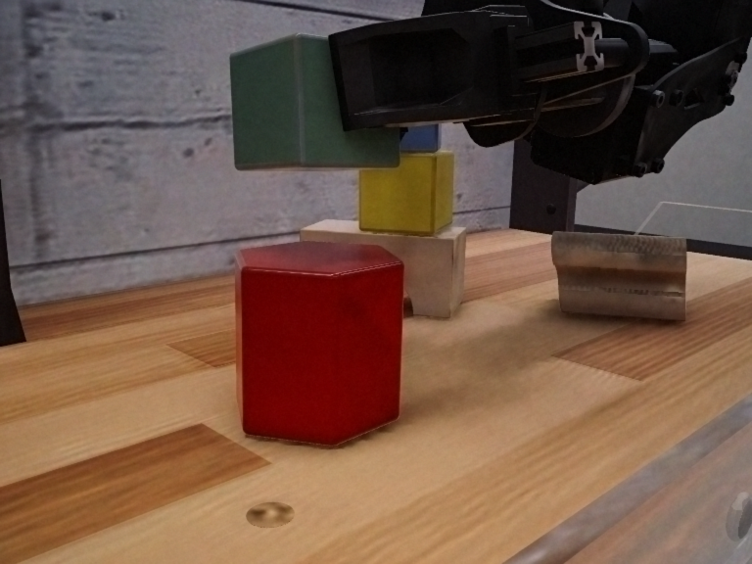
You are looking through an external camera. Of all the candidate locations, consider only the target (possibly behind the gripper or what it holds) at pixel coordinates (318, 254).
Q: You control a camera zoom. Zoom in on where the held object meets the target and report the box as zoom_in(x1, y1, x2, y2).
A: zoom_in(180, 40, 490, 350)
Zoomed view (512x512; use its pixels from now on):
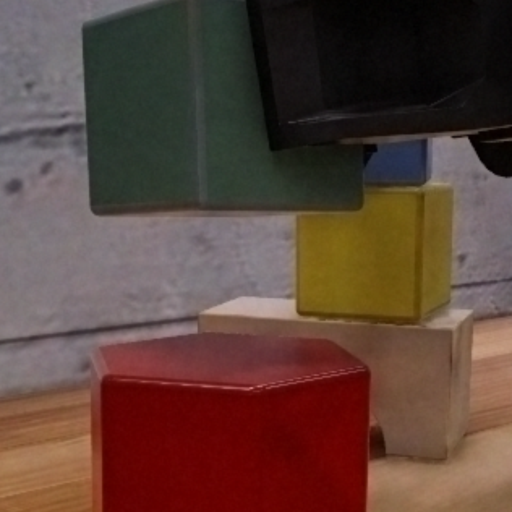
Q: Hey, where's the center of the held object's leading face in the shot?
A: (225, 214)
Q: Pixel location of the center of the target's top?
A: (228, 355)
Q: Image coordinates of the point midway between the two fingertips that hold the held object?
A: (196, 89)
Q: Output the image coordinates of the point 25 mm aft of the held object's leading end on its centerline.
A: (221, 37)
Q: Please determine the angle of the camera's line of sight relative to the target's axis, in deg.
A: 79.2°
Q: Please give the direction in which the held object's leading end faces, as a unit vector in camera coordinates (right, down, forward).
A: [0.01, 0.99, 0.13]
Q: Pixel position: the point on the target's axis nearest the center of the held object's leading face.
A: (228, 217)
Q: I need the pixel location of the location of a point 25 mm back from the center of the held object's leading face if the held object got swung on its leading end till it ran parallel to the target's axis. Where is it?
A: (225, 35)
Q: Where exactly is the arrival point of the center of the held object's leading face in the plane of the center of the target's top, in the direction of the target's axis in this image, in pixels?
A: (225, 348)
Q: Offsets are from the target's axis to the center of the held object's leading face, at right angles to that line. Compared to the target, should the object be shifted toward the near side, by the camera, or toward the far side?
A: Toward the near side, 6 mm.
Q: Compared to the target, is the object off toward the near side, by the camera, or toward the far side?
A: Toward the far side, 6 mm.
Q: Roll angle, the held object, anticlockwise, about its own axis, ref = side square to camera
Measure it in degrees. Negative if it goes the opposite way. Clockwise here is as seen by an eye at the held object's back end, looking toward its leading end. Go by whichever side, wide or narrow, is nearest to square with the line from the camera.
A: +35.2
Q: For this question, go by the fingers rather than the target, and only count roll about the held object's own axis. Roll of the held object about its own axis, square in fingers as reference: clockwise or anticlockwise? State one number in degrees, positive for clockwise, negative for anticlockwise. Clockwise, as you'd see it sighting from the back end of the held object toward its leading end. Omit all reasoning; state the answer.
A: +0.3
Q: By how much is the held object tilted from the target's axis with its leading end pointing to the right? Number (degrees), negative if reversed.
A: +1.4
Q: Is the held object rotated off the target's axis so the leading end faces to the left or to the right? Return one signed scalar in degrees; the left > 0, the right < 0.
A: -1.4
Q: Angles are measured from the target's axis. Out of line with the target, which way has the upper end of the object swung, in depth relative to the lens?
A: Away from the lens
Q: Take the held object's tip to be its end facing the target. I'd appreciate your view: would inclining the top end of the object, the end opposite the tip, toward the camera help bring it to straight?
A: Yes
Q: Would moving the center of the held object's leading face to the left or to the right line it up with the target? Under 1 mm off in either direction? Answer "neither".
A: neither
